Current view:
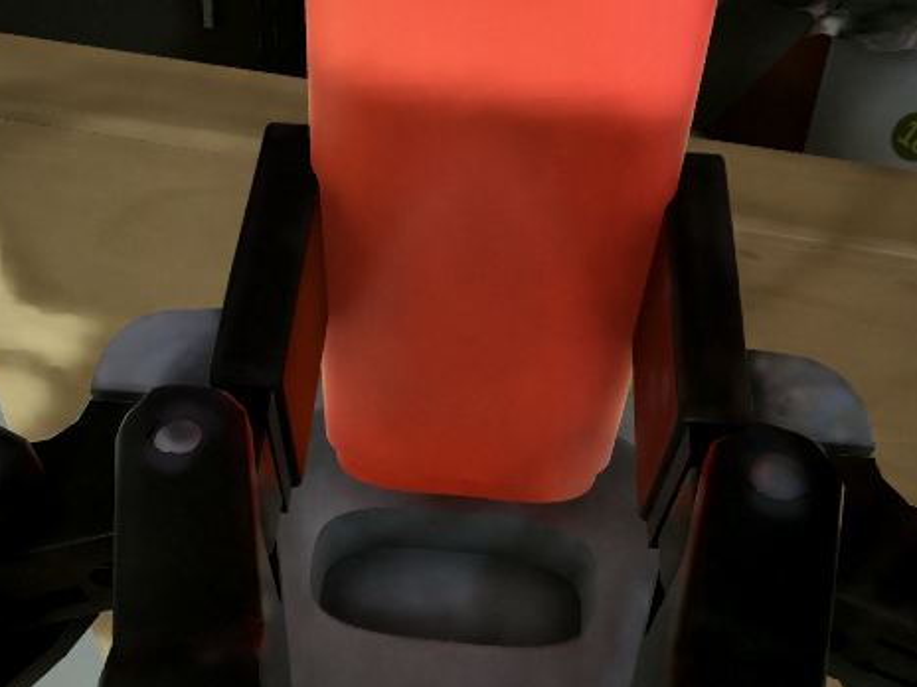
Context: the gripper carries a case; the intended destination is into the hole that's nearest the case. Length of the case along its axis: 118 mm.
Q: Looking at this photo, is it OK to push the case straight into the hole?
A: Not yet. Swing the case's rear end 8.5° nearer to the camera, pivoting on its leading end. Shift the case 17.4 mm nearer to the camera. Then slide it straight in.
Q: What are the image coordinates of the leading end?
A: (466, 449)
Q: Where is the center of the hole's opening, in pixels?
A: (454, 574)
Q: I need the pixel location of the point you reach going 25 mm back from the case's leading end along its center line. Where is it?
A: (476, 341)
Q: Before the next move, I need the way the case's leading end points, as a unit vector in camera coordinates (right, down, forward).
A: [-0.02, 0.63, 0.77]
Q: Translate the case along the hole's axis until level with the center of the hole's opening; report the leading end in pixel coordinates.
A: (464, 471)
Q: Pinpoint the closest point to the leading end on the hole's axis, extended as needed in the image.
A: (456, 556)
